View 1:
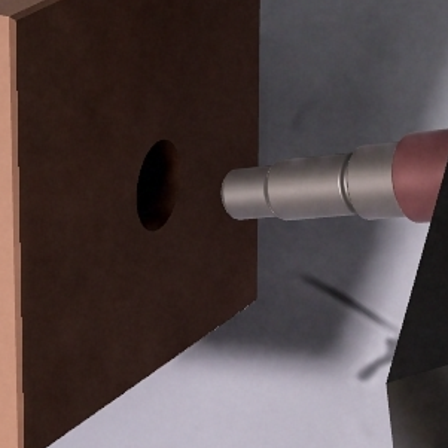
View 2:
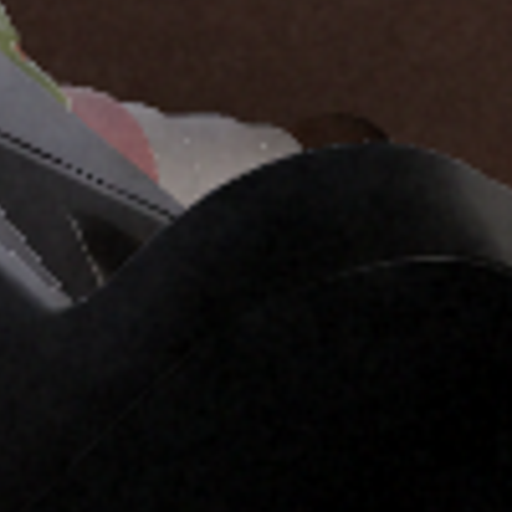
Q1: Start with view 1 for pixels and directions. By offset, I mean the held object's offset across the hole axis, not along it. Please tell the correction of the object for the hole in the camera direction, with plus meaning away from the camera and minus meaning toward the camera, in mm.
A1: +2.7 mm
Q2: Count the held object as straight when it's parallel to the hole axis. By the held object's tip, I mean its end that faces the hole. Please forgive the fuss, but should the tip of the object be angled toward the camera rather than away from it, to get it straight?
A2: Yes
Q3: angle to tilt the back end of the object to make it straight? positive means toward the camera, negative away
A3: -10°
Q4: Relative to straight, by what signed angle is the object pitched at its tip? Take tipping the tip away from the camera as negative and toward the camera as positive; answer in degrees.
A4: -10°
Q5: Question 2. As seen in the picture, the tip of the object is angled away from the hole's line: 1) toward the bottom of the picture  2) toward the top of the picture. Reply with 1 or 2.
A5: 1
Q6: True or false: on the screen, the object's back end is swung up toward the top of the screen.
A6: True
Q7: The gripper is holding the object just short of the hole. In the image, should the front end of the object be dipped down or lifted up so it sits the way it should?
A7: up
